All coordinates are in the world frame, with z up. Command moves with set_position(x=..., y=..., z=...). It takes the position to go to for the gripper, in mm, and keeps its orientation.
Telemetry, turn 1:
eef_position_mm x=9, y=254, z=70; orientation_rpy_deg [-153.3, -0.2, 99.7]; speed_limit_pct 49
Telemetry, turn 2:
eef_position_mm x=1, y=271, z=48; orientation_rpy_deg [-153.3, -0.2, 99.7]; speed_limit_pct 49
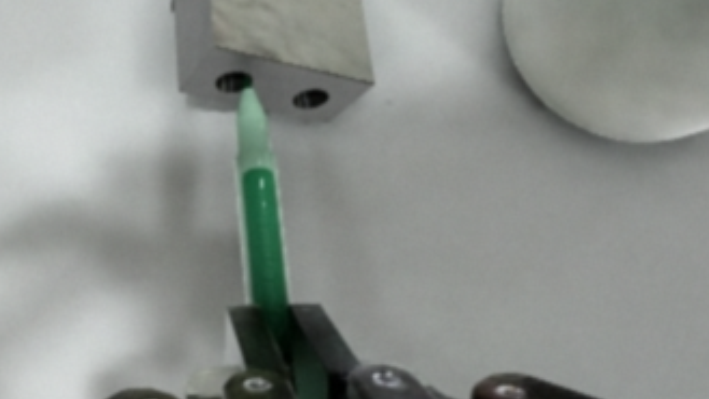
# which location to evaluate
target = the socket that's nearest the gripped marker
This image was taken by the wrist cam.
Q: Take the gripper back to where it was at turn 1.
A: set_position(x=9, y=254, z=70)
